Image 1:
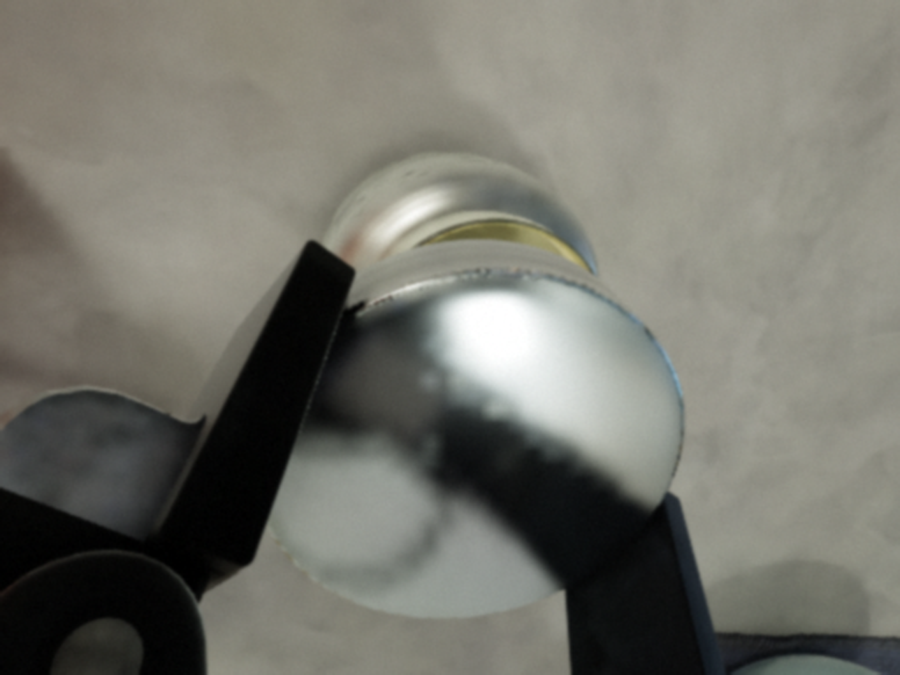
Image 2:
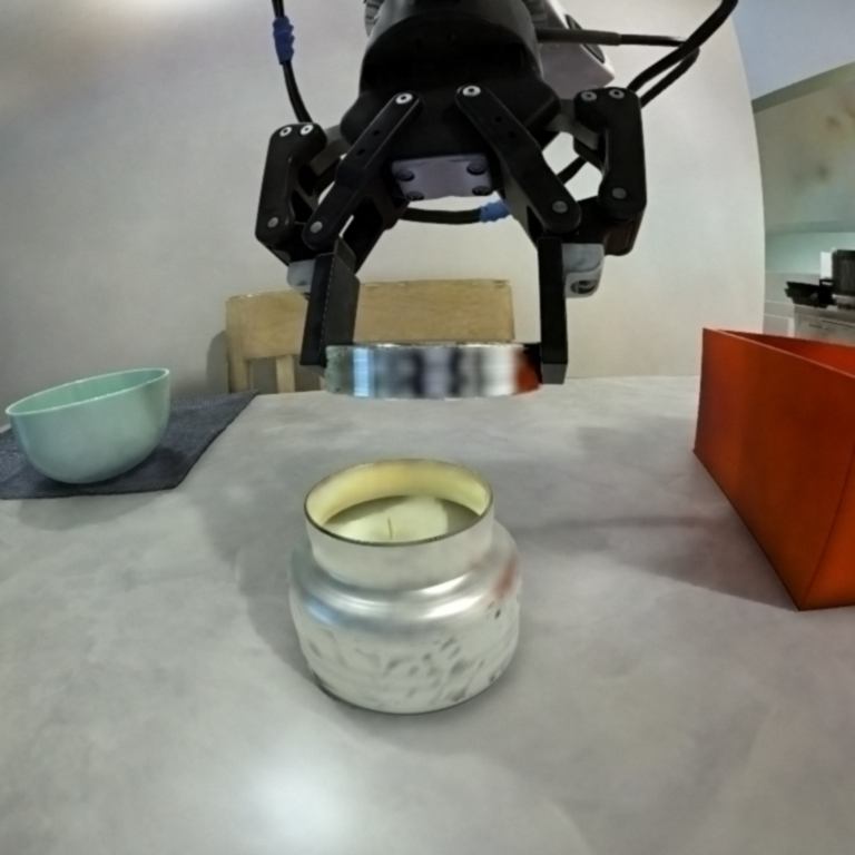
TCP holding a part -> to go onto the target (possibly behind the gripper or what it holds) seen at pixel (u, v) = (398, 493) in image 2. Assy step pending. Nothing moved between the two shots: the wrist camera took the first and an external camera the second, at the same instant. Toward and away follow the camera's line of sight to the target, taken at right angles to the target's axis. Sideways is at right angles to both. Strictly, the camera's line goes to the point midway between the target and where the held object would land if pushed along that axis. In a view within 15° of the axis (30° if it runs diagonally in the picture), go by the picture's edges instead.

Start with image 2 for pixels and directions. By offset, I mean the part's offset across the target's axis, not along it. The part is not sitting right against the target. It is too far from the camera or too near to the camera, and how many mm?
Too far from the camera, by 4 mm.
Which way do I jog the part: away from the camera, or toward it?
toward
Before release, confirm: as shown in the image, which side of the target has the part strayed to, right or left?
Right
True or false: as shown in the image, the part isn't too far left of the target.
True
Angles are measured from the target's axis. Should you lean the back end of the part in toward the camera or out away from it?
toward
